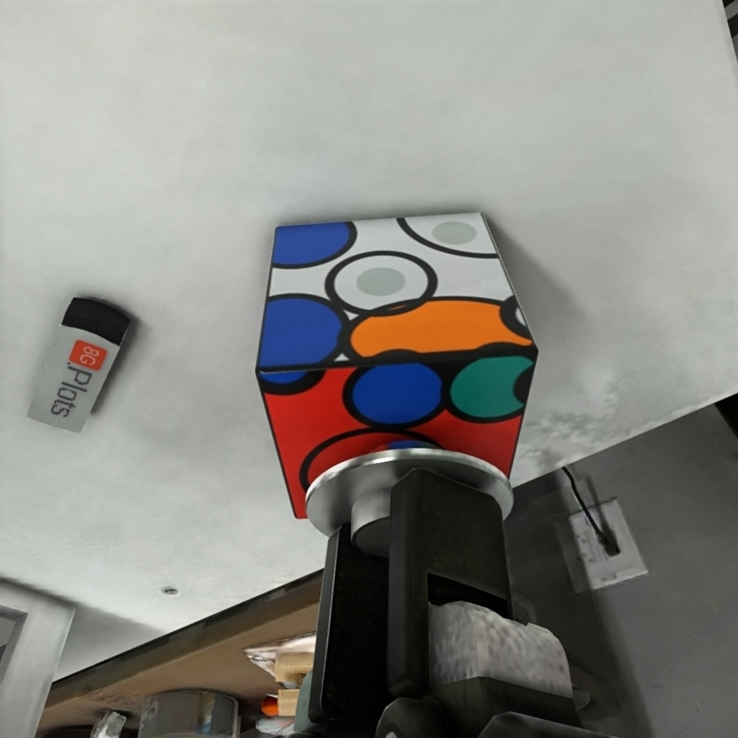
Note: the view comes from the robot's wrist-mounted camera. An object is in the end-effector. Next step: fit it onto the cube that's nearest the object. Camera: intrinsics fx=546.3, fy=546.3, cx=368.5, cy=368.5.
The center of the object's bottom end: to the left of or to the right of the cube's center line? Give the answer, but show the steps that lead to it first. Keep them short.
Leading end at (405, 463), cube at (398, 449)
Gap along the axis ≈ 3.5 mm
Pushed straight on, it lands at (404, 451)
Its miss has a component of 5.3 px right
Scale that way ≈ 4.32 px/mm
Offset = 5.3 / 4.32 = 1.2 mm
So: right
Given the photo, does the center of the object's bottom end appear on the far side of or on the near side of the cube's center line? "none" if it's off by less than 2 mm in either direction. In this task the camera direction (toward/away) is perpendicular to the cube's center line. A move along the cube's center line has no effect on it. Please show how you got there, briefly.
Leading end at (405, 463), cube at (398, 449)
Gap along the axis ≈ 3.5 mm
Pushed straight on, it lands at (404, 451)
Its miss has a component of 2.5 px to the far side
Scale that way ≈ 2.63 px/mm
Offset = 2.5 / 2.63 = 1.0 mm
So: none
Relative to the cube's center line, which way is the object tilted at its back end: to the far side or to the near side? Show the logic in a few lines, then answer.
Leading end at (405, 463)
10 mm back along its center line: (408, 504)
If it were straight, that would be at (410, 501)
The difference has a component of 2.2 px to the far side
At about 2.52 px/mm, that's 2.2 / 2.52 = 0.9 mm
Its back end leans asin(0.9 / 10) = 5° that way, so its leading end points to the near side
So: far side
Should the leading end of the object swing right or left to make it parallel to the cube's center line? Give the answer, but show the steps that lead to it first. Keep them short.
Leading end at (405, 463)
10 mm back along its center line: (408, 504)
If it were straight, that would be at (410, 501)
The difference has a component of 2.3 px left
At about 4.66 px/mm, that's 2.3 / 4.66 = 0.5 mm
Its back end leans asin(0.5 / 10) = 3° that way, so its leading end points right
So: left
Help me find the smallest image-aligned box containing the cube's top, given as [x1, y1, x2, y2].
[252, 350, 541, 521]
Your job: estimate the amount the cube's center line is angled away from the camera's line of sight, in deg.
53°
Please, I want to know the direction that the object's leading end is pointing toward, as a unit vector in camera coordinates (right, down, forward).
[-0.01, -0.76, 0.65]
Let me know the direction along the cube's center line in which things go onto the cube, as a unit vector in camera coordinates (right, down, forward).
[-0.05, -0.70, 0.72]
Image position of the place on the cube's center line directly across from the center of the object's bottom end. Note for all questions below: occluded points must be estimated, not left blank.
(400, 461)
